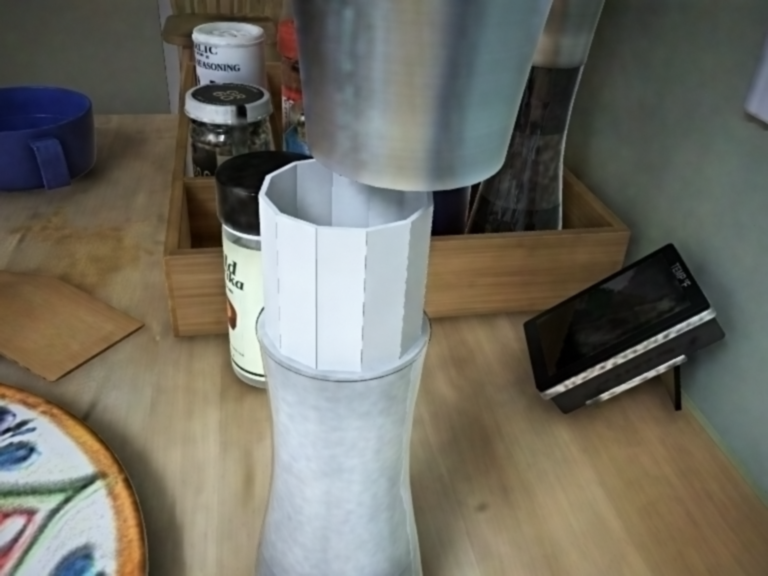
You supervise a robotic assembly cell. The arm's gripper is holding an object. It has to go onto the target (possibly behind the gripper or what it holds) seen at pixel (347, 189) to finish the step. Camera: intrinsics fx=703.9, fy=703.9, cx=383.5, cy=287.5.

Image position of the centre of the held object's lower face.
(405, 145)

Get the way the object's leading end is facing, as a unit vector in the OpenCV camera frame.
[-0.07, 0.81, 0.58]

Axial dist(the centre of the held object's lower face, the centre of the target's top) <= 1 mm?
no

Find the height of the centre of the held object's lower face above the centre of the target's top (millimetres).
9.7

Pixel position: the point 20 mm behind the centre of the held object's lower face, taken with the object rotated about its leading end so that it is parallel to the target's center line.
(411, 61)

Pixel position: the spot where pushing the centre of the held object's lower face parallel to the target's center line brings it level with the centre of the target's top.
(403, 182)

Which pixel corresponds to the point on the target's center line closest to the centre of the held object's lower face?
(348, 151)

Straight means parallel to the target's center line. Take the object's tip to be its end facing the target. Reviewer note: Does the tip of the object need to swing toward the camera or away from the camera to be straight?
The tip needs to swing 3° toward the camera.

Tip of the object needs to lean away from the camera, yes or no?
No

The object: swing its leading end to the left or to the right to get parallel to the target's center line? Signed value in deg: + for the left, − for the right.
-1

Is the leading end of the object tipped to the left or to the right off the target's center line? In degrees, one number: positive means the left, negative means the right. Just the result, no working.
+1

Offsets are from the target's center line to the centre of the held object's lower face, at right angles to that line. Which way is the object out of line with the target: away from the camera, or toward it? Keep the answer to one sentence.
It is out of line away from the camera.

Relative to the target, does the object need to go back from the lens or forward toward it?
Forward toward the lens, 5.8 mm.
